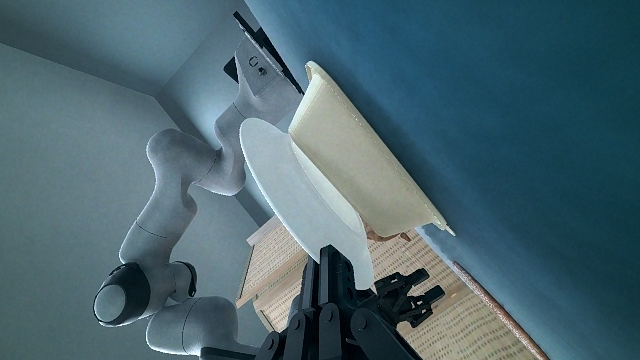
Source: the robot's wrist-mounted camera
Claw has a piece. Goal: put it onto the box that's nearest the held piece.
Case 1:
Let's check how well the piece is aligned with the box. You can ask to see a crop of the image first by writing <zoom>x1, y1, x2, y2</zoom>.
<zoom>240, 80, 430, 270</zoom>
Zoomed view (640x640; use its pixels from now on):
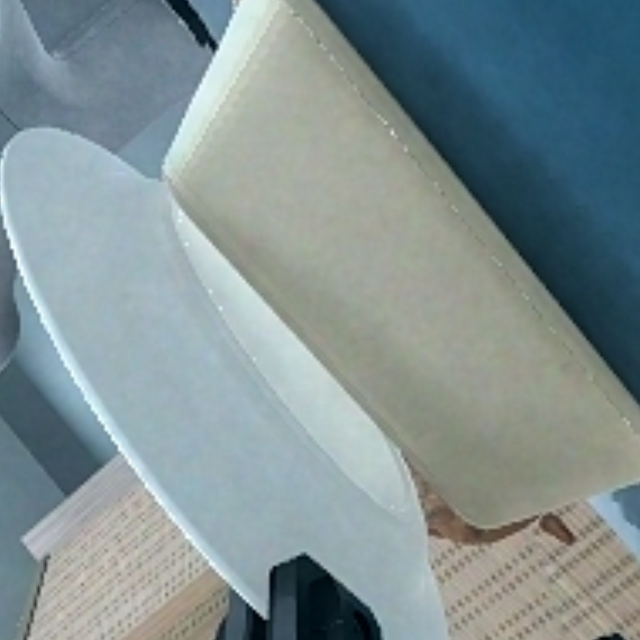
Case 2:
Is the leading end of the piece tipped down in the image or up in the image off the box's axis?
down
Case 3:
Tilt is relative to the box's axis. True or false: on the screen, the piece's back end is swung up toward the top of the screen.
True
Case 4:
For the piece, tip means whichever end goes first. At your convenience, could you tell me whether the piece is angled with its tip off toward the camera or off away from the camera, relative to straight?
Toward
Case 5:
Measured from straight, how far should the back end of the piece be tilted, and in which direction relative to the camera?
3°, toward the camera
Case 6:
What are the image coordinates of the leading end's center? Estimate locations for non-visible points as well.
[302, 349]
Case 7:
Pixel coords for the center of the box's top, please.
[318, 340]
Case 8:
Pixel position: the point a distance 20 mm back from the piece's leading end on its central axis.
[254, 385]
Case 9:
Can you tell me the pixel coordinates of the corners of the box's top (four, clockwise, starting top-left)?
[154, 183], [189, 179], [422, 439], [481, 544]
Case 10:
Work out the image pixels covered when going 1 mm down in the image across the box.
3.1
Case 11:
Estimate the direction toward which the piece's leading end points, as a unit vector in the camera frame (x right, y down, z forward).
[0.78, -0.59, -0.21]
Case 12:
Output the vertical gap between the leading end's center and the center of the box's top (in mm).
6.1 mm
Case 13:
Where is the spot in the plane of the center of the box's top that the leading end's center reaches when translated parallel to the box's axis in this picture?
[316, 337]
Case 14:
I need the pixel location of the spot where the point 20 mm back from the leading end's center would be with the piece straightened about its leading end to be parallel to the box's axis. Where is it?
[256, 388]
